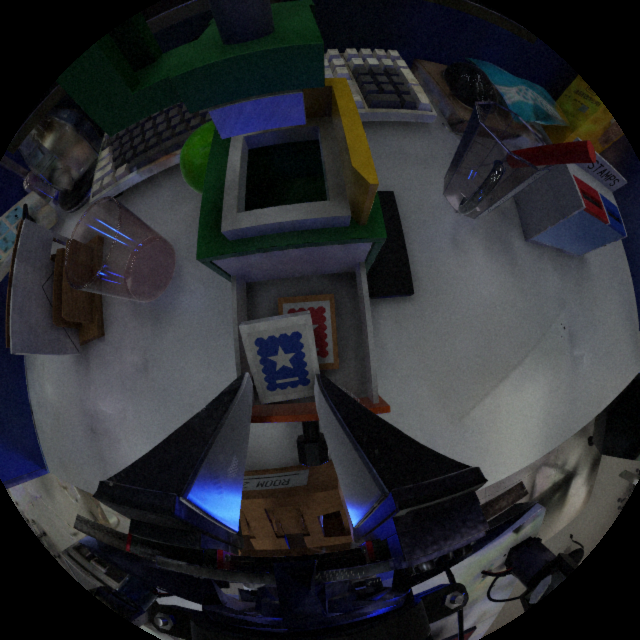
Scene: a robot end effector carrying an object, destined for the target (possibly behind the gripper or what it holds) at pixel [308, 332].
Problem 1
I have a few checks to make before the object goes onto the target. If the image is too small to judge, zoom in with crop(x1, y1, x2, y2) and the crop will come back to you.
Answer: crop(210, 290, 420, 500)
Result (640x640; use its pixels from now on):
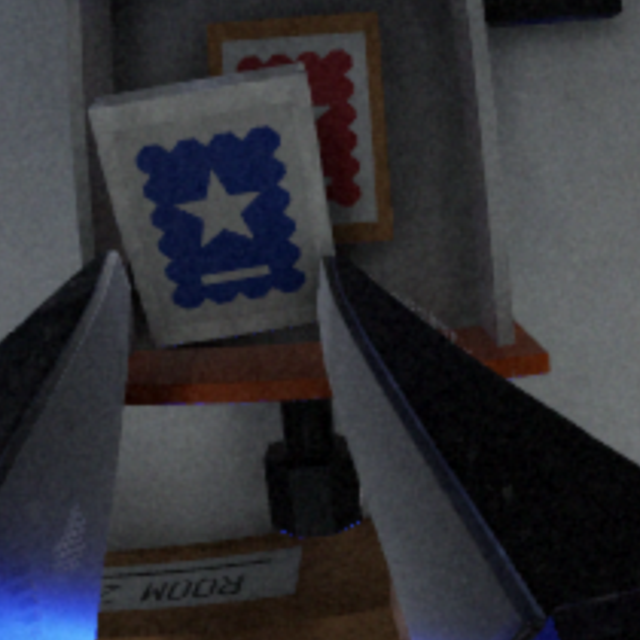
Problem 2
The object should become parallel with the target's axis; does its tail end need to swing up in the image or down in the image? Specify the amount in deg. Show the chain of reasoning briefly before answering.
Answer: Leading end at x=223, y=205
10 mm back along its center line: x=223, y=235
If it were straight, that would be at x=211, y=209
The difference has a component of 27.0 px down in the image
At about 6.97 px/mm, that's 27.0 / 6.97 = 3.9 mm
Its tail end leans asin(3.9 / 10) = 23° that way, so its leading end points up in the image
So: up, 23 degrees
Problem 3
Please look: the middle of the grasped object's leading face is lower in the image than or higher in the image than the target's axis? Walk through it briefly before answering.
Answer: Leading end at x=223, y=205, target at x=299, y=130
Gap along the axis ≈ 18.0 mm
Pushed straight on, it lands at x=241, y=200
Its miss has a component of 69.9 px down in the image
Scale that way ≈ 5.6 px/mm
Offset = 69.9 / 5.6 = 12.5 mm
So: lower
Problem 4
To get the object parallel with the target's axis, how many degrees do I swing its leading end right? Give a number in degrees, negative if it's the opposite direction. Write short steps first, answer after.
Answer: Leading end at x=223, y=205
10 mm back along its center line: x=223, y=235
If it were straight, that would be at x=211, y=209
The difference has a component of 10.6 px right
At about 6.88 px/mm, that's 10.6 / 6.88 = 1.5 mm
Its tail end leans asin(1.5 / 10) = 9° that way, so its leading end points left
So: 9
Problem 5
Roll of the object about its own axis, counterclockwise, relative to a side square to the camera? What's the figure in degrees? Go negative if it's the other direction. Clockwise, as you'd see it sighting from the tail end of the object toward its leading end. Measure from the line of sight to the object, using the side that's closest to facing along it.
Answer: 12
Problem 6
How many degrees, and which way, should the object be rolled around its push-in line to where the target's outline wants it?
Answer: 6° clockwise.
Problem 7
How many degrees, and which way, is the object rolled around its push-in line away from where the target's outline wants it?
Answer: 6° counterclockwise.
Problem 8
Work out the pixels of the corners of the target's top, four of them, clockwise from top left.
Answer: x=208, y=21, x=380, y=11, x=394, y=242, x=218, y=250
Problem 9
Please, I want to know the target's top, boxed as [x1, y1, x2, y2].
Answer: [208, 11, 394, 250]
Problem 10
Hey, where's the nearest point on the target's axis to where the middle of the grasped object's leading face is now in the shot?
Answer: x=290, y=125
